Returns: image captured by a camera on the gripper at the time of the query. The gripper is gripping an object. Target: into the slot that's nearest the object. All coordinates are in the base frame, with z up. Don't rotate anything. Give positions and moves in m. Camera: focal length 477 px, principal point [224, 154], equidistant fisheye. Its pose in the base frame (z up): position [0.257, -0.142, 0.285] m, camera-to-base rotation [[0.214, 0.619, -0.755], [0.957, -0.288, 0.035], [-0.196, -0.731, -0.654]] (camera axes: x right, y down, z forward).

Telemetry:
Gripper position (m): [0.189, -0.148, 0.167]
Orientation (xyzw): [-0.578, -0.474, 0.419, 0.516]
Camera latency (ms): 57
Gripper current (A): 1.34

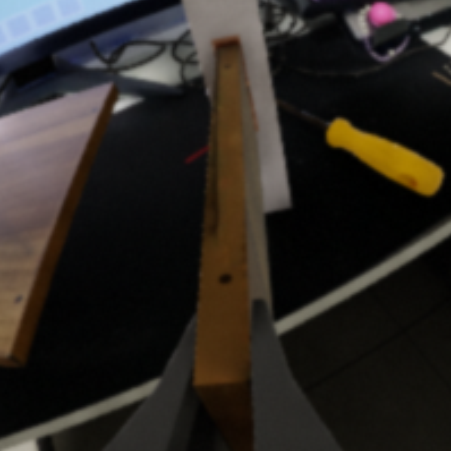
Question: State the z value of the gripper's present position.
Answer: 0.167

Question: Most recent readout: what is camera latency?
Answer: 57 ms
